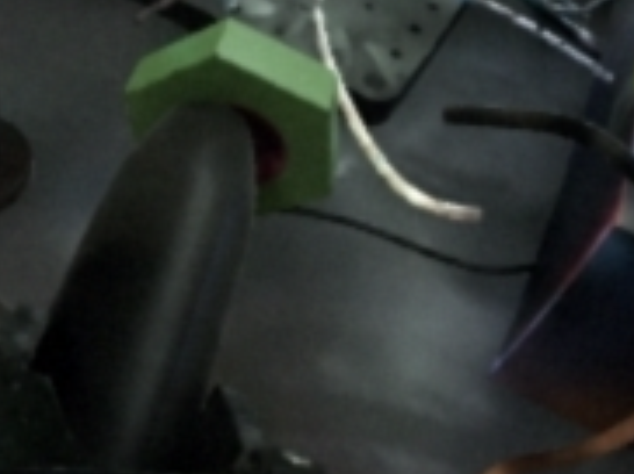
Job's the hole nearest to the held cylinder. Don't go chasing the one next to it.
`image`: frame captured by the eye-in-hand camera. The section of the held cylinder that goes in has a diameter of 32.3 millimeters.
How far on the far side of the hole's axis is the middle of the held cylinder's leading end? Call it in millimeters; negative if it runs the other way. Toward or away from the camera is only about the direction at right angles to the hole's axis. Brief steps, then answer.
Leading end at (208, 130), hole at (228, 147)
Gap along the axis ≈ 2.0 mm
Pushed straight in, it lands at (210, 125)
Its miss has a component of 15.2 px toward the camera
Scale that way ≈ 2.4 px/mm
Offset = 15.2 / 2.4 = 6.3 mm
Final answer: -6.3
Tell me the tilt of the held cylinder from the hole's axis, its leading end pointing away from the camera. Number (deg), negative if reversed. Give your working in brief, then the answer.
If it were straight, the held cylinder would be seen about 46° from end-on
It's seen about 45° from end-on
Its rear end leans 46 - 45 = 1° toward the camera, so its leading end points away from the camera
Final answer: 1
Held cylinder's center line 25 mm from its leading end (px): (185, 193)
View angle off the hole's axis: 47°
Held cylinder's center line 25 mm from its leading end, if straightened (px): (184, 194)
